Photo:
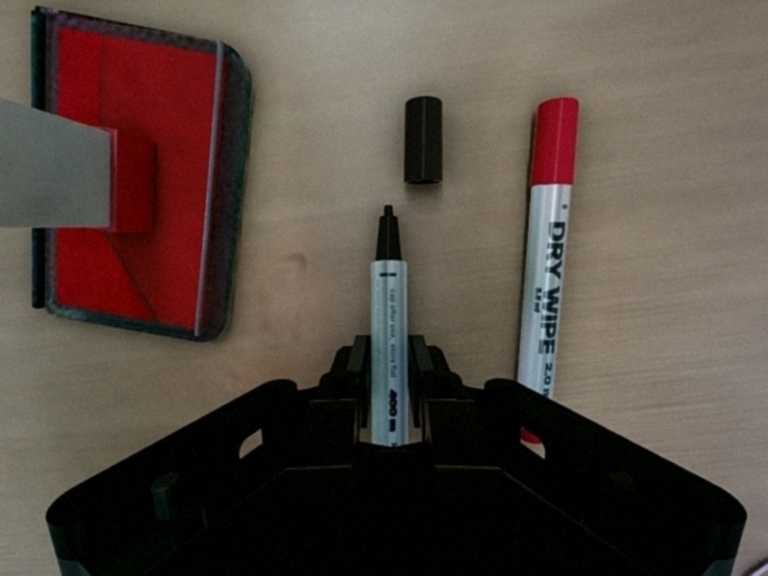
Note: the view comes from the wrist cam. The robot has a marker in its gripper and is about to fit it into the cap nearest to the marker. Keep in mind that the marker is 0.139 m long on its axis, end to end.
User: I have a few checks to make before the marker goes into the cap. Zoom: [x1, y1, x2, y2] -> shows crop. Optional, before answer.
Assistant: [300, 130, 490, 320]
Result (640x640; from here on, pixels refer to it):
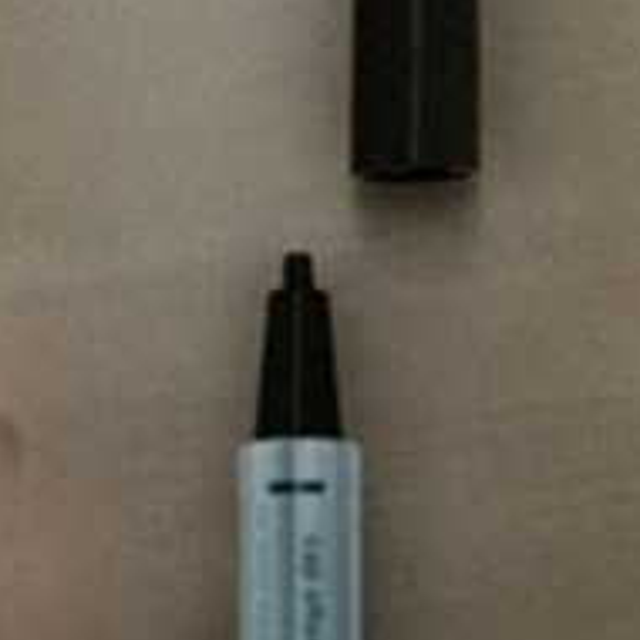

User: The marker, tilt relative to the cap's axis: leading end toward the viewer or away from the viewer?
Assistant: Away

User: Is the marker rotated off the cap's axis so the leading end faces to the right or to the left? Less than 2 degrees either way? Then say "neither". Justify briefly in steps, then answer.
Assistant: Leading end at (297, 255)
30 mm back along its center line: (299, 485)
If it were straight, that would be at (300, 484)
The difference has a component of 1.0 px to the right
At about 7.61 px/mm, that's 1.0 / 7.61 = 0.1 mm
Its back end leans asin(0.1 / 30) = 0° that way
Answer: neither
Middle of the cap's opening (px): (415, 176)
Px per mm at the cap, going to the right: 8.0
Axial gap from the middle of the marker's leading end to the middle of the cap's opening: 9.3 mm
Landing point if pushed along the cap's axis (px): (296, 180)
